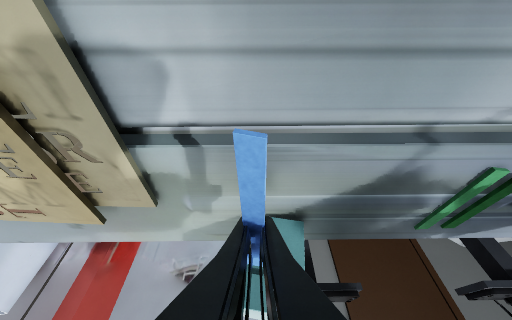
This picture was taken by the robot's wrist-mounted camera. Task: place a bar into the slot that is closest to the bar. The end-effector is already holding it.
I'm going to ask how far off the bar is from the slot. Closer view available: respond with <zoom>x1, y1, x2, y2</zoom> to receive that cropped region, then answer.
<zoom>210, 220, 310, 320</zoom>
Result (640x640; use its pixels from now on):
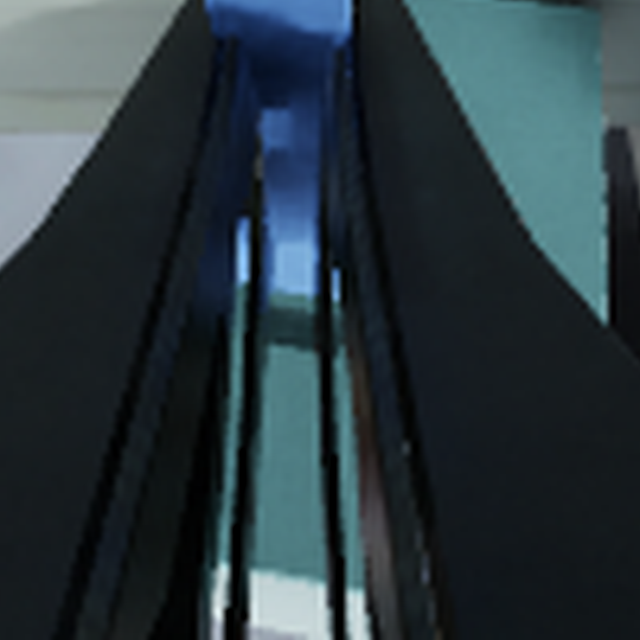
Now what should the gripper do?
Tilt the bar's tail end 7° down in the image, pivoting on its leading end. Shift the bar 3 mm up in the image. Then guide it straight in.
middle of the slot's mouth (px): [296, 328]
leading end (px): [291, 275]
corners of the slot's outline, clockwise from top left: [252, 300], [345, 317], [341, 356], [245, 339]
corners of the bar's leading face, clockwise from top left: [244, 250], [344, 267], [340, 301], [238, 284]
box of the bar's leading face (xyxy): [238, 250, 344, 301]
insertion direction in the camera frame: [0.00, 0.71, 0.70]
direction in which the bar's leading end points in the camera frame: [0.01, 0.79, 0.61]
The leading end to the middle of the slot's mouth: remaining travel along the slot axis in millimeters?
Hard to tell when looking along the axis: probably 15 to 32 mm. A side view would settle it.
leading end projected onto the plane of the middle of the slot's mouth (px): [291, 357]
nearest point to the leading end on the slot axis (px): [296, 242]
